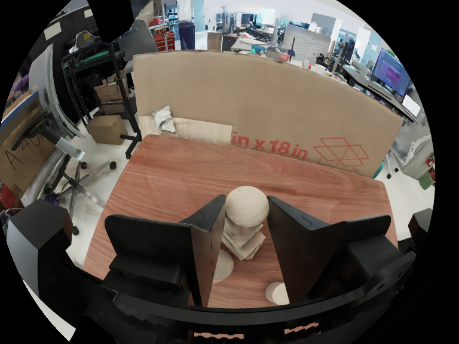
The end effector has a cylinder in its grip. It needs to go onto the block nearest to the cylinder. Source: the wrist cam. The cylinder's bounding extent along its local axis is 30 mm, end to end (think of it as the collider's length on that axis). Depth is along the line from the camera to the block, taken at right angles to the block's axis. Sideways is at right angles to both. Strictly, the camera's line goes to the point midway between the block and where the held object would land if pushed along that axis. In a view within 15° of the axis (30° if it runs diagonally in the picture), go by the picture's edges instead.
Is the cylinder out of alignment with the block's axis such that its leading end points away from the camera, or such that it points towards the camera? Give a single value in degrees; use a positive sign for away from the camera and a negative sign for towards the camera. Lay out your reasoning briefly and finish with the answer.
Leading end at (242, 218)
30 mm back along its center line: (247, 205)
If it were straight, that would be at (249, 204)
The difference has a component of 1.3 px towards the camera
At about 1.4 px/mm, that's 1.3 / 1.4 = 0.9 mm
Its top leans asin(0.9 / 30) = 2° that way, so its leading end points away from the camera
=> +2
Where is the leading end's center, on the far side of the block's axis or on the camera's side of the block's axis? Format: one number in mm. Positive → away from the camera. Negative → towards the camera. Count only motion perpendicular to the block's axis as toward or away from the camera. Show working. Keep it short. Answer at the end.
Leading end at (242, 218), block at (240, 224)
Gap along the axis ≈ 8.2 mm
Pushed straight on, it lands at (241, 221)
Its miss has a component of 2.9 px away from the camera
Scale that way ≈ 1.1 px/mm
Offset = 2.9 / 1.1 = 2.6 mm
=> +2.6
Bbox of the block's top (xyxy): [216, 202, 264, 248]
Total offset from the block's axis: 2.6 mm
